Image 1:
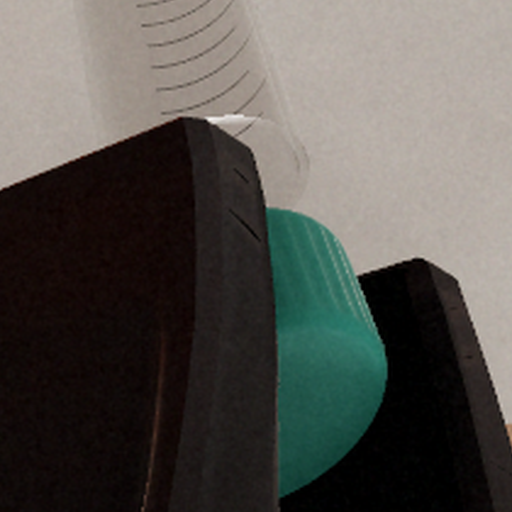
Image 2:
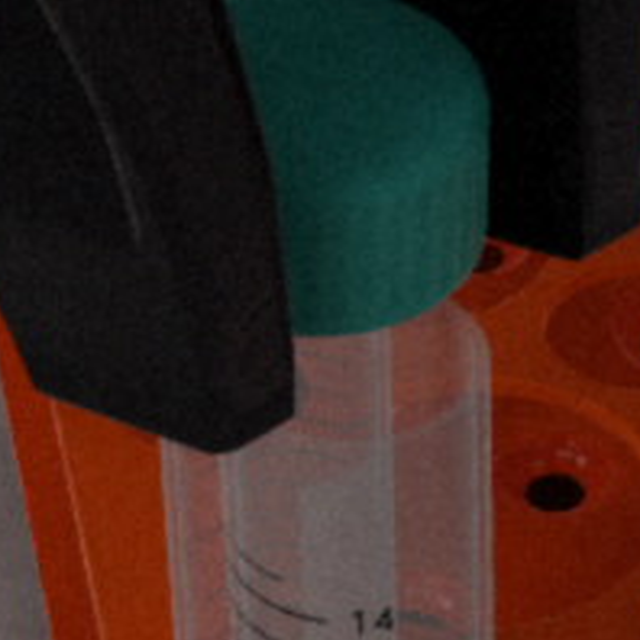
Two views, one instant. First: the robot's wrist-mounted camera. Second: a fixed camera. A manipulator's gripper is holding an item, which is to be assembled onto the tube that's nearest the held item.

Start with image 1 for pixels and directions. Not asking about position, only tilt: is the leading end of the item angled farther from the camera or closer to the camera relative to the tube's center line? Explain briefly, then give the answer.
Leading end at (220, 310)
10 mm back along its center line: (258, 416)
If it were straight, that would be at (248, 426)
The difference has a component of 6.0 px closer to the camera
At about 7.73 px/mm, that's 6.0 / 7.73 = 0.8 mm
Its tail end leans asin(0.8 / 10) = 5° that way, so its leading end points farther from the camera
=> Farther

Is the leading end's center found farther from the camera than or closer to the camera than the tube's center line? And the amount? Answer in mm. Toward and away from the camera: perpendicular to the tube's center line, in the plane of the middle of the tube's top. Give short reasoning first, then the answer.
Image 1: leading end at (220, 310), tube at (211, 189)
Image 2: leading end at (308, 218), tube at (350, 359)
Let g be the gap along the axis, d the offset away from image 1's camera, and s the offset to the right in image 1
s ≈ -1.6 mm
In image 1 it looks 9.0 mm out along the axis: 0.77 g + 0.64 d + 0.01 s = 9.0
In image 2 it looks -2.2 mm across the axis (right is positive): -0.99 d + 0.11 s = -2.2
Solving: g = 10.0 mm, d = 2.0 mm
=> Farther, 2.0 mm

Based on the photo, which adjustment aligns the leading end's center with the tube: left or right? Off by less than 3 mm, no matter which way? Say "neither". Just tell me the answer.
neither

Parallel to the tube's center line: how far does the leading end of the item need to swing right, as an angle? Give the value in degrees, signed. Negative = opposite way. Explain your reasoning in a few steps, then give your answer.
Leading end at (220, 310)
10 mm back along its center line: (258, 416)
If it were straight, that would be at (248, 426)
The difference has a component of 11.7 px right
At about 14.24 px/mm, that's 11.7 / 14.24 = 0.8 mm
Its tail end leans asin(0.8 / 10) = 5° that way, so its leading end points left
=> 5

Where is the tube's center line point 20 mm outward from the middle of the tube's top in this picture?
(266, 404)

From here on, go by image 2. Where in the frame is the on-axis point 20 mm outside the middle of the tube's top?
(339, 97)

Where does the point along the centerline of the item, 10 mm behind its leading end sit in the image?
(316, 92)

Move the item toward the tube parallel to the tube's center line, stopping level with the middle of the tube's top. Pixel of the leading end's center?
(314, 347)

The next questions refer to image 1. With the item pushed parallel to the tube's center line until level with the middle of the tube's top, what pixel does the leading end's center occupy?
(196, 210)

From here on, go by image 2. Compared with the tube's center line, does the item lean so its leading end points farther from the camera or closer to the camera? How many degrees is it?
Farther, 4 degrees

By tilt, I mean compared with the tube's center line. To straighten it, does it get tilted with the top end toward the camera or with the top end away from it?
Top away
